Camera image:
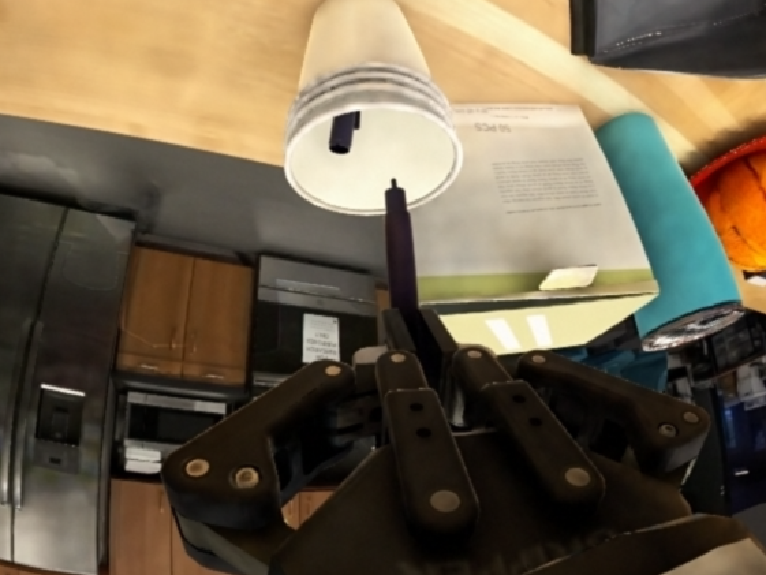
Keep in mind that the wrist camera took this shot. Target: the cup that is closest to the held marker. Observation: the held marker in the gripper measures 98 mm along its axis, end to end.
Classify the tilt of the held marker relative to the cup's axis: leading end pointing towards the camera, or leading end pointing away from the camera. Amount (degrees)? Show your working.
If it were straight, the held marker would be seen about 53° from end-on
It's seen about 57° from end-on
Its back end leans 57 - 53 = 4° away from the camera, so its leading end points towards the camera
So: Towards, 4°

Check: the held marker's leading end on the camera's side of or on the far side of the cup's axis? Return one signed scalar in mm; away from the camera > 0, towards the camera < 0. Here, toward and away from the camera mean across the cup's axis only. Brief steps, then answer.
Leading end at [393, 178], cup at [373, 168]
Gap along the axis ≈ 3.4 mm
Pushed straight in, it lands at [392, 172]
Its miss has a component of 5.4 px away from the camera
Scale that way ≈ 1.38 px/mm
Offset = 5.4 / 1.38 = 3.9 mm
So: 3.9

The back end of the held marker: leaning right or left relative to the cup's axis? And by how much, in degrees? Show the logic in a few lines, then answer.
Leading end at [393, 178]
50 mm back along its center line: [402, 285]
If it were straight, that would be at [405, 282]
The difference has a component of 2.2 px left
At about 2.56 px/mm, that's 2.2 / 2.56 = 0.9 mm
Its back end leans asin(0.9 / 50) = 1° that way, so its leading end points right
So: Left, 1°
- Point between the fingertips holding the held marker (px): [405, 332]
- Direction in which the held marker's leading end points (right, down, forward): [-0.02, -0.91, 0.41]
